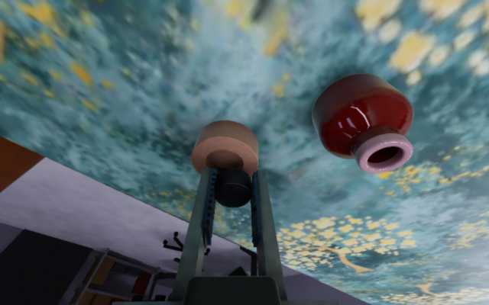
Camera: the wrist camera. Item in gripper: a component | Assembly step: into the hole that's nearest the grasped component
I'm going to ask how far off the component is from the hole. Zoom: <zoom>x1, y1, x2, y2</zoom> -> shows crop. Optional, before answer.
<zoom>180, 130, 280, 230</zoom>
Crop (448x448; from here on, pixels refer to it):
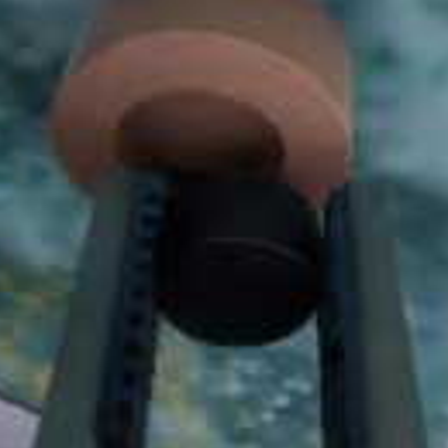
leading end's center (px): (240, 232)
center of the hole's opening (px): (199, 152)
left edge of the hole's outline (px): (113, 139)
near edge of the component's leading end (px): (251, 172)
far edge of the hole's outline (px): (192, 206)
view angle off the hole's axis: 47°
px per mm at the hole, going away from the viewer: 4.0
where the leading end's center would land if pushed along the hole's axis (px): (247, 178)
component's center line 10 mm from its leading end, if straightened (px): (233, 283)
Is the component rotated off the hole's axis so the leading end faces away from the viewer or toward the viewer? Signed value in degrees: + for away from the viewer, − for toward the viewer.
8
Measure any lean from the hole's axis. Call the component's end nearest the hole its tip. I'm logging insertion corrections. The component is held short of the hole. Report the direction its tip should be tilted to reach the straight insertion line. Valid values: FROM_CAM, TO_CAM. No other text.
TO_CAM
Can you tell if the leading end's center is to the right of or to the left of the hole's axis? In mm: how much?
right, 9 mm
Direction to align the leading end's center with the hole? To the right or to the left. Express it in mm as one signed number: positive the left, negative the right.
9
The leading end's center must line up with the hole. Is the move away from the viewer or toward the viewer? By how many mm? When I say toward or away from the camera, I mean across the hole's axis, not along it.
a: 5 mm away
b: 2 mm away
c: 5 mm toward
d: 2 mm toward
c
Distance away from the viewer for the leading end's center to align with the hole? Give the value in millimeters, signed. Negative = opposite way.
-5
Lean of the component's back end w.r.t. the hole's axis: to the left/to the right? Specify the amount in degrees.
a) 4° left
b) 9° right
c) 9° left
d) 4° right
d
